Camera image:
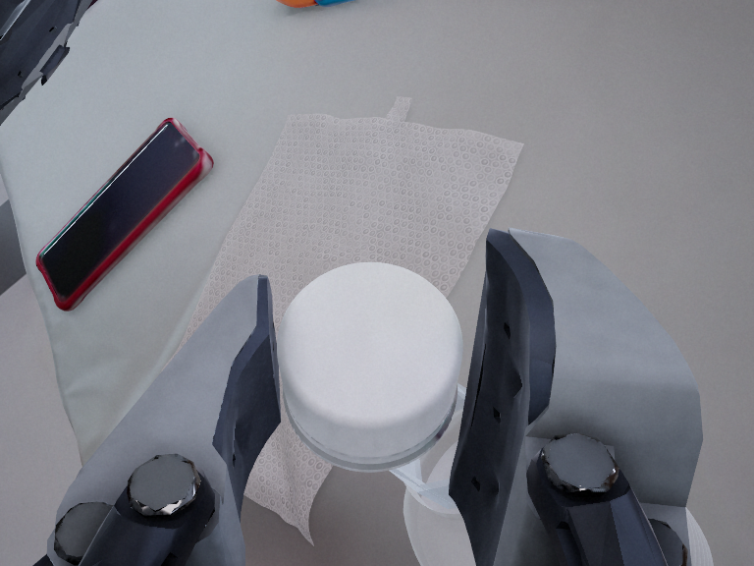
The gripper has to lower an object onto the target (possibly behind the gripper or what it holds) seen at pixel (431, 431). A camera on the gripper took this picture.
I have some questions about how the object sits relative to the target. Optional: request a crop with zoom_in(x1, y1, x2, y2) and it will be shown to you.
zoom_in(100, 176, 490, 566)
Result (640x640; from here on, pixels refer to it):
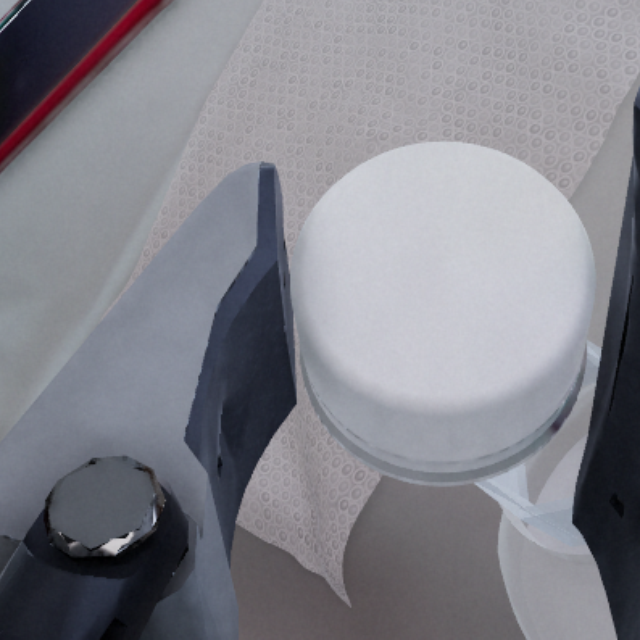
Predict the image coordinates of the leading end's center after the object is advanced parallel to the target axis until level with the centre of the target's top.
(546,420)
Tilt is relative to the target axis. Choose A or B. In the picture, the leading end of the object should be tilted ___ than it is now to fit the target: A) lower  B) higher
B
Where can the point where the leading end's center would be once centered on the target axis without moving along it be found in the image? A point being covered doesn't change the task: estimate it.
(441,345)
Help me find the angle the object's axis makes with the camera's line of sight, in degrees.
23
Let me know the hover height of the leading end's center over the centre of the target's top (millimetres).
30
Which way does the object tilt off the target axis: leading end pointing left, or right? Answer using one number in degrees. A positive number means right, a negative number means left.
-26
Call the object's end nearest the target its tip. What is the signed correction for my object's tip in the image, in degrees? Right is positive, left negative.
26°
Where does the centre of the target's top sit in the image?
(544,420)
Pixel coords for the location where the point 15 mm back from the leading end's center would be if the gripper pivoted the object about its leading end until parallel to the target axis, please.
(378,298)
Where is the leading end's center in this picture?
(443,345)
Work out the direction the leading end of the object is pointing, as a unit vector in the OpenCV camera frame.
[0.00, 0.51, 0.86]
